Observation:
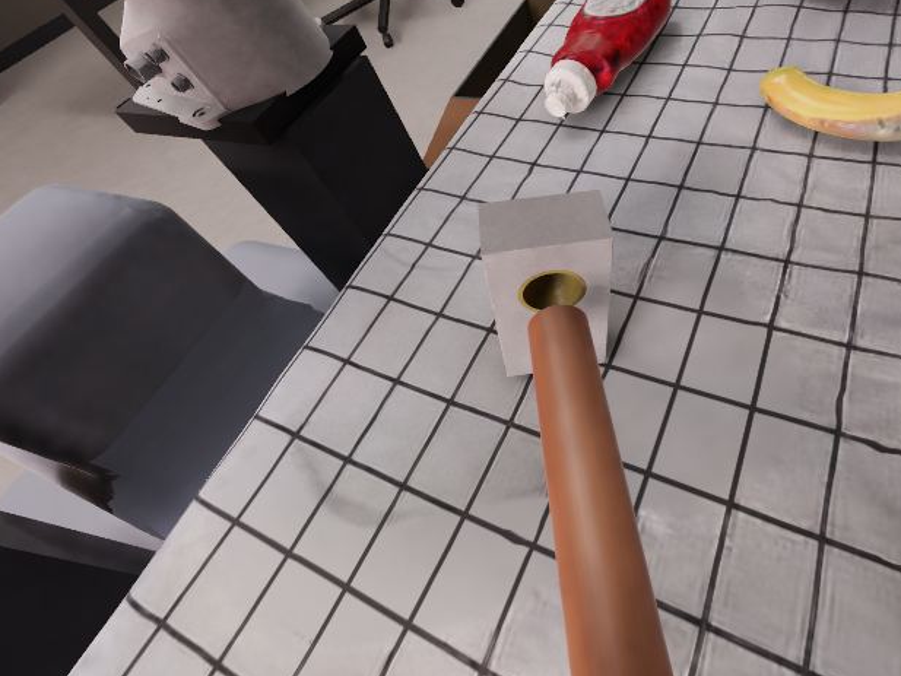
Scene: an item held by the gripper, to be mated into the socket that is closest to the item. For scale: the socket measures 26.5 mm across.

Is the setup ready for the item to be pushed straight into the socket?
Not yet. Swing the item's tail end 8° farther from the camera, pivoting on its leading end. Then slide it straight in.
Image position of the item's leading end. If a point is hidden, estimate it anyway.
[557, 324]
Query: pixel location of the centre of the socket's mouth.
[552, 292]
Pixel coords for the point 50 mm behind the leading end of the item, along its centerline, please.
[576, 429]
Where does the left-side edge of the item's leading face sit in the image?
[527, 329]
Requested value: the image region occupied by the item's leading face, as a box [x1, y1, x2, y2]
[527, 302, 587, 344]
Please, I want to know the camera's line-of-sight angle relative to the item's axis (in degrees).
49°
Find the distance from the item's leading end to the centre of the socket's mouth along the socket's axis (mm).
17.4 mm
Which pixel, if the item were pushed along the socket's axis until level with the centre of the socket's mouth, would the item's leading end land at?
[552, 292]
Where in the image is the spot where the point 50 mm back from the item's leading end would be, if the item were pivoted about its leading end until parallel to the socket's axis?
[576, 437]
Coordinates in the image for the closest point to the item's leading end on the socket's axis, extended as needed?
[557, 324]
